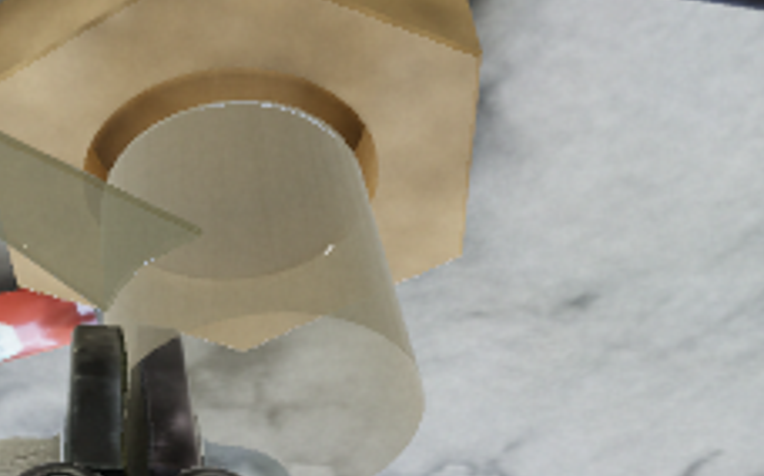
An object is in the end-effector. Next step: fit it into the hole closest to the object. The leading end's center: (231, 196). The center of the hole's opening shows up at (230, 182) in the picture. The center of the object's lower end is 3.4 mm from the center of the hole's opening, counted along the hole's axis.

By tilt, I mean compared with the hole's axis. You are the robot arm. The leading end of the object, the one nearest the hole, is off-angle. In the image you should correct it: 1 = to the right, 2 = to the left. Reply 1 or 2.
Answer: 1
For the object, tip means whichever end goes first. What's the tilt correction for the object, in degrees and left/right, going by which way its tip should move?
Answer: 3.3° right
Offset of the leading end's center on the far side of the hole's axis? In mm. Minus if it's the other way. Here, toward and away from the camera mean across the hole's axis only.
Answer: 0
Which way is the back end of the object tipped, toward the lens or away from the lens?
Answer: Toward the lens
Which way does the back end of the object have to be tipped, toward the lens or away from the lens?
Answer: Away from the lens
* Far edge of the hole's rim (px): (236, 280)
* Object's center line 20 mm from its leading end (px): (243, 281)
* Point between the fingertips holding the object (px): (122, 381)
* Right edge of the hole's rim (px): (378, 172)
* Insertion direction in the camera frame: [0.00, -0.72, 0.69]
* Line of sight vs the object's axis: 43.1 deg
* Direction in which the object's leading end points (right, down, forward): [-0.05, -0.69, 0.72]
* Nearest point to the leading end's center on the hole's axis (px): (231, 196)
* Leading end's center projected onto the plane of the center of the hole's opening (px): (230, 181)
